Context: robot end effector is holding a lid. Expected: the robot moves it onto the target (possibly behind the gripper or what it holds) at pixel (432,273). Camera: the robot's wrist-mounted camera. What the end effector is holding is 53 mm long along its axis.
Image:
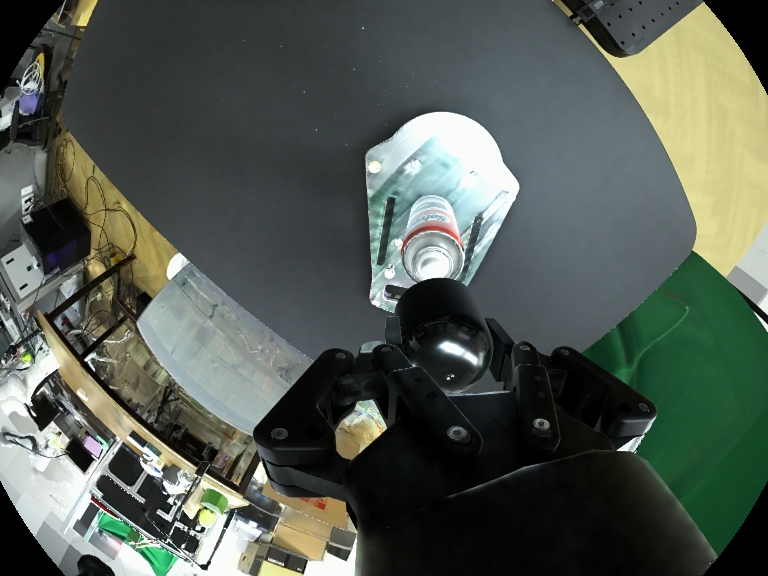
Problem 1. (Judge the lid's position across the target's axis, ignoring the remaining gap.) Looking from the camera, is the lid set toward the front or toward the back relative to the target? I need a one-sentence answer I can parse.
It is set toward the back.
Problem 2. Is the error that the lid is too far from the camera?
Yes
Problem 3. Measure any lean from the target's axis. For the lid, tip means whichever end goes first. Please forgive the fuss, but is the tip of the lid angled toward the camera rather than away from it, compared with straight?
Yes
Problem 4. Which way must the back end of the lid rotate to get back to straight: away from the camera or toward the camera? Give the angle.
Toward the camera, 2.0°
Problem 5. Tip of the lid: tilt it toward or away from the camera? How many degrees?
Away, 2.0°
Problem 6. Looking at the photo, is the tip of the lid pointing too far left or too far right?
It's pointing too far left.
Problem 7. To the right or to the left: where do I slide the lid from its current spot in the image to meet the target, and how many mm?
To the left, 2 mm
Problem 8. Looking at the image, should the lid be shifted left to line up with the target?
Yes
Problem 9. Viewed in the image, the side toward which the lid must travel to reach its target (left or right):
Left
